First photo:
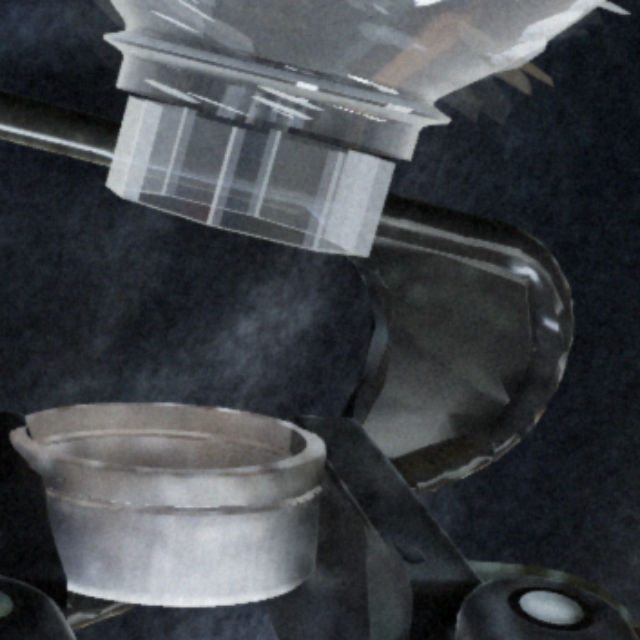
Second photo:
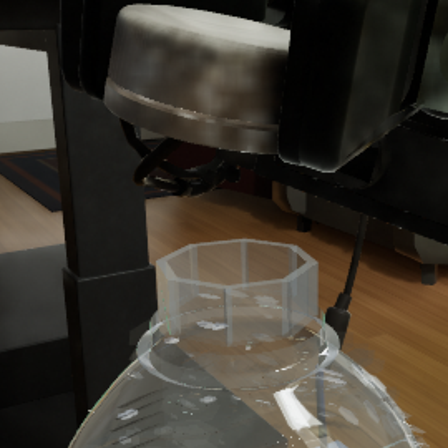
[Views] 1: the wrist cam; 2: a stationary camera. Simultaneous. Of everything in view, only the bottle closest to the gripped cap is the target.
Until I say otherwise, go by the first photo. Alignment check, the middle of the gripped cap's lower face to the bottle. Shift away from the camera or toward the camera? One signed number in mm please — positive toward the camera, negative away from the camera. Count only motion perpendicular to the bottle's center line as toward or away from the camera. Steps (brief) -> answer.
The first photo: leading end at (164, 434), bottle at (234, 220)
The second photo: leading end at (215, 119), bottle at (236, 261)
Let g be the gap along the axis, d the offset away from the first photo's camera, and s the offset to the right in the first photo
s ≈ -0.9 mm
In the first photo it looks 20.4 mm out along the axis: 1.0 g - 0.08 d = 20.4
In the second photo it looks -2.2 mm across the axis (right is positive): -0.27 d + 0.96 s = -2.2
Solving: g = 20.8 mm, d = 4.9 mm
Answer: 4.9
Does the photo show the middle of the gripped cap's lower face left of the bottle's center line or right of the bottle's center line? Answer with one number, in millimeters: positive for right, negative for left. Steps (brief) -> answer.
Leading end at (164, 434), bottle at (234, 220)
Gap along the axis ≈ 20.8 mm
Pushed straight on, it lands at (225, 213)
Its miss has a component of 9.9 px left
Scale that way ≈ 11.62 px/mm
Offset = 9.9 / 11.62 = 0.9 mm
Answer: -0.9
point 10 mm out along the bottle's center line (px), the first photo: (203, 331)
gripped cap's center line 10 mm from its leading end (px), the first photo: (160, 541)
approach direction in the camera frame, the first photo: [0.24, -0.96, -0.15]
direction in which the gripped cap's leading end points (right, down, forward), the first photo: [0.01, -0.99, -0.13]
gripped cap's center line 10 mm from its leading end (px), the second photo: (229, 42)
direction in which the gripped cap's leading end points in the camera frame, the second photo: [-0.21, 0.91, 0.35]
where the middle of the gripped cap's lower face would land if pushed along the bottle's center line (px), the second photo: (220, 272)
